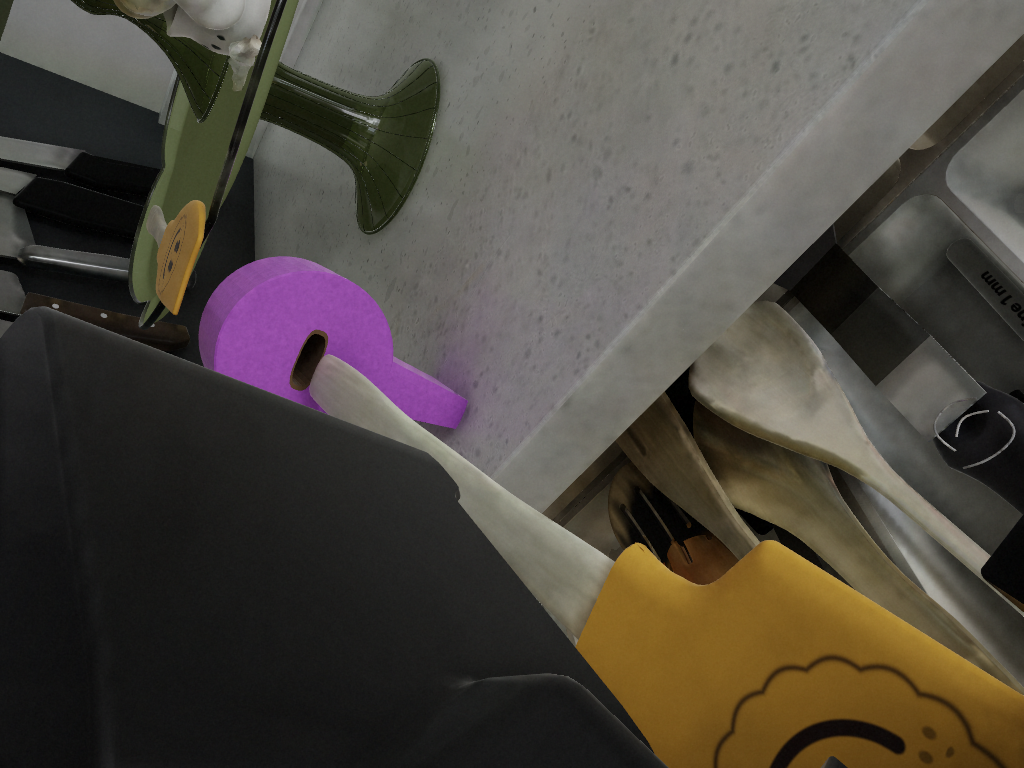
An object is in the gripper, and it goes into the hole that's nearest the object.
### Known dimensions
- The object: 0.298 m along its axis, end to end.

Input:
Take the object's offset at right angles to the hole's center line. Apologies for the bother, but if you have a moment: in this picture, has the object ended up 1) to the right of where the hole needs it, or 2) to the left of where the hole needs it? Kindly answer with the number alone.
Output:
1
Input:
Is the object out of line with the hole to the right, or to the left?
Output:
right
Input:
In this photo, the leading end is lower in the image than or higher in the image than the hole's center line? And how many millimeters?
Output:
3.0 mm lower
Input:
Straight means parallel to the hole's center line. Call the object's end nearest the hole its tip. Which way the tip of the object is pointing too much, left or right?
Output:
It points too much to the left.
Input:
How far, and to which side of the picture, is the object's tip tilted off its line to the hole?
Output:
4° to the left
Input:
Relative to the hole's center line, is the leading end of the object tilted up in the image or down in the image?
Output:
up
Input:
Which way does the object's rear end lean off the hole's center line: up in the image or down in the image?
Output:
down
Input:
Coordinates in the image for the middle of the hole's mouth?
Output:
(308, 360)
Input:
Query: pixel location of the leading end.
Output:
(318, 372)
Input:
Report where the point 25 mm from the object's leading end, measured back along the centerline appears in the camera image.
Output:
(341, 391)
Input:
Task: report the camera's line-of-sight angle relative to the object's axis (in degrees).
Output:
25
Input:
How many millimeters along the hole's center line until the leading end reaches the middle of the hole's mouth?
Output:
9.1 mm
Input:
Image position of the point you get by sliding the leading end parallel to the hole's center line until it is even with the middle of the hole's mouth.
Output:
(312, 366)
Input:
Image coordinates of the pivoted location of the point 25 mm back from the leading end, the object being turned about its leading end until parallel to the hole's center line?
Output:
(337, 390)
